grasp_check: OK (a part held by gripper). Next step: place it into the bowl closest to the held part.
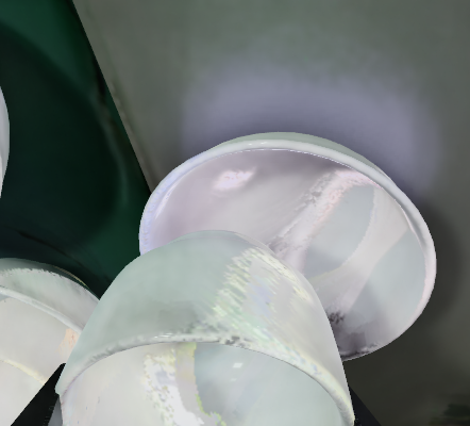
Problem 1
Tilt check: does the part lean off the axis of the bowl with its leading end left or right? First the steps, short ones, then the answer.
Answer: Leading end at (218, 282)
30 mm back along its center line: (209, 364)
If it were straight, that would be at (193, 362)
The difference has a component of 16.0 px right
At about 3.84 px/mm, that's 16.0 / 3.84 = 4.2 mm
Its rear end leans asin(4.2 / 30) = 8° that way, so its leading end points left
So: Left
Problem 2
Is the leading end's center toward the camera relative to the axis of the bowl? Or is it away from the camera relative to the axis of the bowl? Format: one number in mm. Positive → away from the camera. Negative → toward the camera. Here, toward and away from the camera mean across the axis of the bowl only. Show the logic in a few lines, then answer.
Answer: Leading end at (218, 282), bowl at (280, 269)
Gap along the axis ≈ 5.7 mm
Pushed straight in, it lands at (222, 269)
Its miss has a component of 13.7 px away from the camera
Scale that way ≈ 2.39 px/mm
Offset = 13.7 / 2.39 = 5.7 mm
So: 5.7
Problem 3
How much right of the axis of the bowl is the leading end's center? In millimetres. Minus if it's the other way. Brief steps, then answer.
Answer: Leading end at (218, 282), bowl at (280, 269)
Gap along the axis ≈ 5.7 mm
Pushed straight in, it lands at (222, 269)
Its miss has a component of 56.8 px left
Scale that way ≈ 3.31 px/mm
Offset = 56.8 / 3.31 = 17.2 mm
So: -17.2
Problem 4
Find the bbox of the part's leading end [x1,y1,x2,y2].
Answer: [148, 228, 288, 328]
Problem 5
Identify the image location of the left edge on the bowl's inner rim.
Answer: (145, 235)
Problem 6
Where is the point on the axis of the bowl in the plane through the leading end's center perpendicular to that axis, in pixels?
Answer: (278, 283)
